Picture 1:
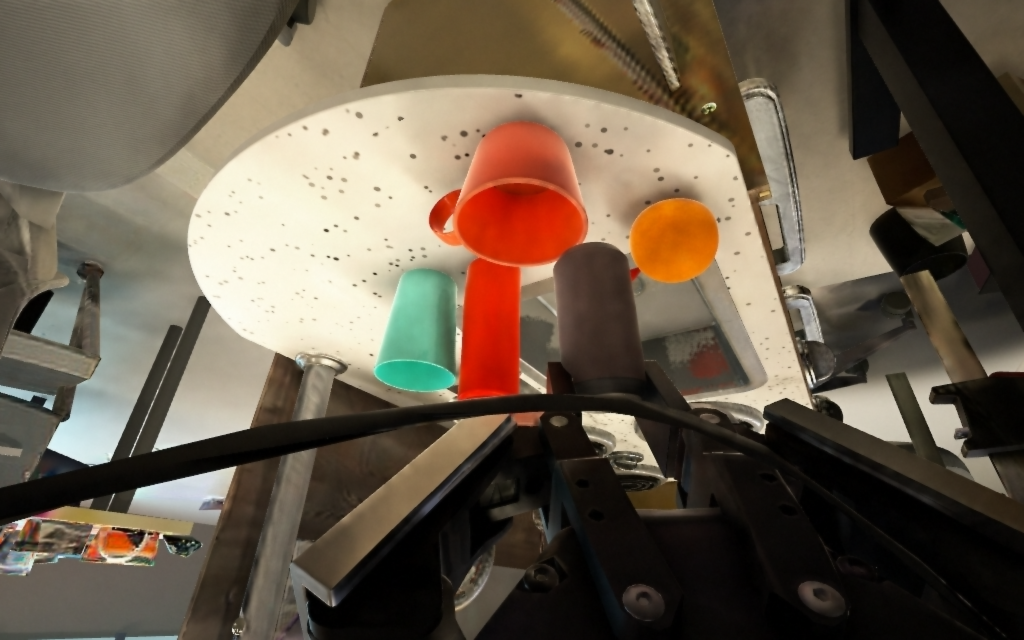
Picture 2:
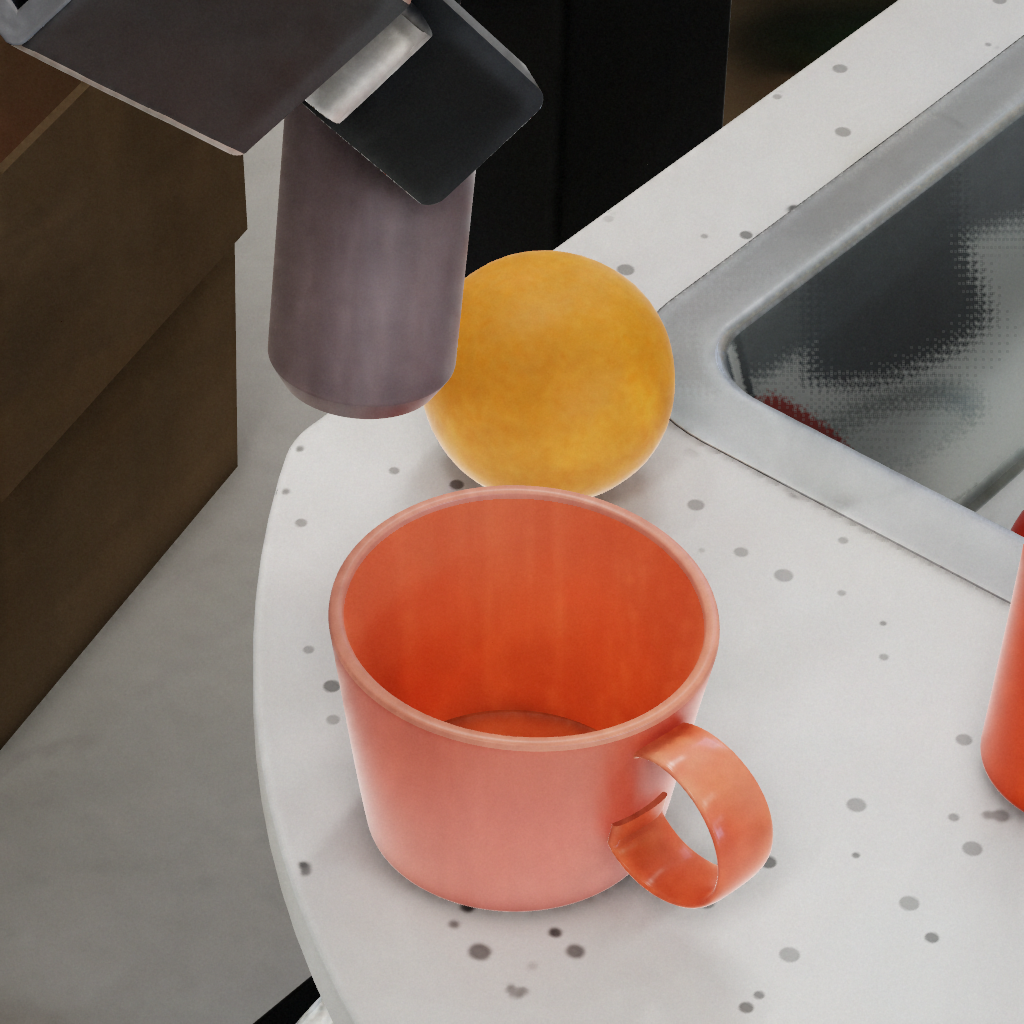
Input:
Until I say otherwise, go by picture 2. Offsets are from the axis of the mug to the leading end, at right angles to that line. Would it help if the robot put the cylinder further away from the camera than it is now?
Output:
No

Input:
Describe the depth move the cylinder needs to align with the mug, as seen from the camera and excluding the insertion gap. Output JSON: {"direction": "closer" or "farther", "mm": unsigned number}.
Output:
{"direction": "closer", "mm": 19.1}

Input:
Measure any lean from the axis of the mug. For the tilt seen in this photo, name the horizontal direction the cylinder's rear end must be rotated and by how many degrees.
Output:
Left, 4°

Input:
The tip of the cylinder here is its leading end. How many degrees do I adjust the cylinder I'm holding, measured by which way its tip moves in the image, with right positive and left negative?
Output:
4°

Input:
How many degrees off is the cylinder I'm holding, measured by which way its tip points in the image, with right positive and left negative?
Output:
-4°

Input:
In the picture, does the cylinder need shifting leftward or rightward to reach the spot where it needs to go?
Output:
It needs shifting rightward.

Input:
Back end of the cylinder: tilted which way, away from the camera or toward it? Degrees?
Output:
Away from the camera, 6°

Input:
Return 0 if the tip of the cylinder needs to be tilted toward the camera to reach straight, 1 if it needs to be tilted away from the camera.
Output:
1
